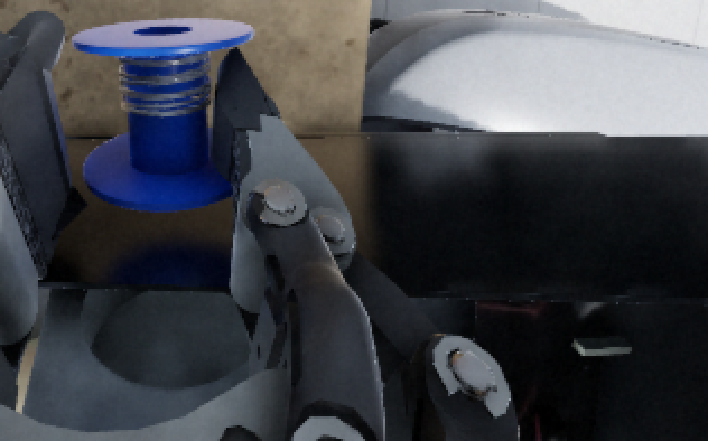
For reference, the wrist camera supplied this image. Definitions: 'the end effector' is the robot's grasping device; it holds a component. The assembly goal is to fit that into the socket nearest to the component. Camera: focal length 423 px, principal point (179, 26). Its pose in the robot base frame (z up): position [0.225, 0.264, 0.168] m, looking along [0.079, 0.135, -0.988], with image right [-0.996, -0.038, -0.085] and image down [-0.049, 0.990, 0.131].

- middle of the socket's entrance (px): (176, 297)
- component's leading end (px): (170, 163)
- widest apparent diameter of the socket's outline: 191 px
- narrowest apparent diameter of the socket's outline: 148 px
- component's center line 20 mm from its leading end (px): (166, 94)
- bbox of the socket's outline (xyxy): [81, 239, 271, 388]
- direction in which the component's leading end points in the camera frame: [0.05, 0.99, 0.15]
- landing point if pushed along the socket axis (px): (175, 273)

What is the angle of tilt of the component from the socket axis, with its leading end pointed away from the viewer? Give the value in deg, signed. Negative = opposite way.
1

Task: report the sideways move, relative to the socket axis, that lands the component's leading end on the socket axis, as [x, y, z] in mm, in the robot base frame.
[-1.2, -0.1, 9.1]

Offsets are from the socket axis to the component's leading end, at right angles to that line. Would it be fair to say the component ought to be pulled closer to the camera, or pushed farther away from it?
pulled

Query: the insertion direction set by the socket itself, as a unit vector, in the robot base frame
[-0.08, 1.00, 0.00]

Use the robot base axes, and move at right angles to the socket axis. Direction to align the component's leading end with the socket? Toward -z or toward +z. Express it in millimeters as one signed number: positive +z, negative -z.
9.1

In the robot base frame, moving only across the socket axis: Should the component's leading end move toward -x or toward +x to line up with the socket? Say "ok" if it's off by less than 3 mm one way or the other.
ok
